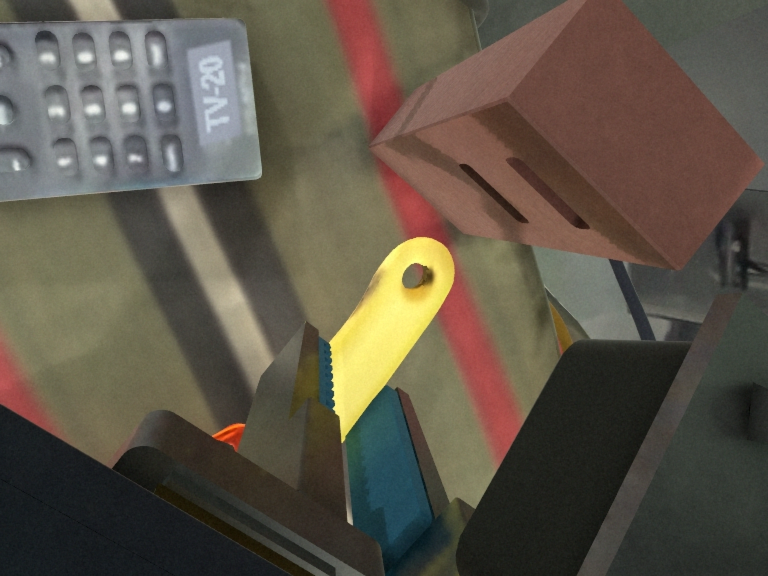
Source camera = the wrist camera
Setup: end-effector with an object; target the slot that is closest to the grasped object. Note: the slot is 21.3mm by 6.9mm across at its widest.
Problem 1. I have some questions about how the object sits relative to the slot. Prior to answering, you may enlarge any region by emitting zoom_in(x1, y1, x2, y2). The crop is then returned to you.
zoom_in(210, 90, 560, 440)
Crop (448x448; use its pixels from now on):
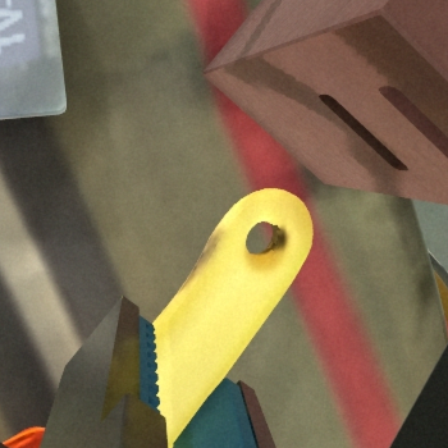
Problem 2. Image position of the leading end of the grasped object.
(296, 197)
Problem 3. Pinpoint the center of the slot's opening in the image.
(363, 133)
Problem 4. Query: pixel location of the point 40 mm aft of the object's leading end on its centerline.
(168, 379)
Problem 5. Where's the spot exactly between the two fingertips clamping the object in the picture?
(161, 380)
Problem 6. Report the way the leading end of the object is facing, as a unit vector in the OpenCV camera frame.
[0.57, -0.82, 0.03]
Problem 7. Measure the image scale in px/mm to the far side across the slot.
1.4
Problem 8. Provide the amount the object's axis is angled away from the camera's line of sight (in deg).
82°
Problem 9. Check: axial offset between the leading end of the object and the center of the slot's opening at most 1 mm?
No
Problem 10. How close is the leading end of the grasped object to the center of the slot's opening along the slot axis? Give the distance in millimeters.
17.1 mm
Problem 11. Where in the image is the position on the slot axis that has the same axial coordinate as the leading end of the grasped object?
(305, 205)
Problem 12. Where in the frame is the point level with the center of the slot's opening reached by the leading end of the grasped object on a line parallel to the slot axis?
(355, 123)
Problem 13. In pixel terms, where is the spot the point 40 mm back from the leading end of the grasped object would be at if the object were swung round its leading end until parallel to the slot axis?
(156, 370)
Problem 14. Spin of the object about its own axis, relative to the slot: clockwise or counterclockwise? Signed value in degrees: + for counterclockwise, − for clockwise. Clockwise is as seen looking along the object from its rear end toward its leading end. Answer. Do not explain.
-16
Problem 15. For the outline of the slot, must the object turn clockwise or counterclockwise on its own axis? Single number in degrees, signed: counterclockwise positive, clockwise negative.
16
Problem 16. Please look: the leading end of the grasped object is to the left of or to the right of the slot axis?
Left
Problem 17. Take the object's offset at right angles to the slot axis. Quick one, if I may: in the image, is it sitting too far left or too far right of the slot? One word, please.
left
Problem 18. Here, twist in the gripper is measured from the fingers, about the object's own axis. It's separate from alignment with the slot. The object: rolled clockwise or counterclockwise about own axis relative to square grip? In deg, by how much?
Clockwise, 17°
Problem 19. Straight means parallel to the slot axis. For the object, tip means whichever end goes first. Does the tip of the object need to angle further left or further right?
Further right
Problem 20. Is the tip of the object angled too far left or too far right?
Too far left
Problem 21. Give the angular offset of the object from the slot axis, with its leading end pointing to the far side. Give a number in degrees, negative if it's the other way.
0
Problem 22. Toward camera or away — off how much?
1.6 mm toward the camera.
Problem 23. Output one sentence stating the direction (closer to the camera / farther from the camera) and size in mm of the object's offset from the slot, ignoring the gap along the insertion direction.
The object is 1.6 mm closer to the camera.
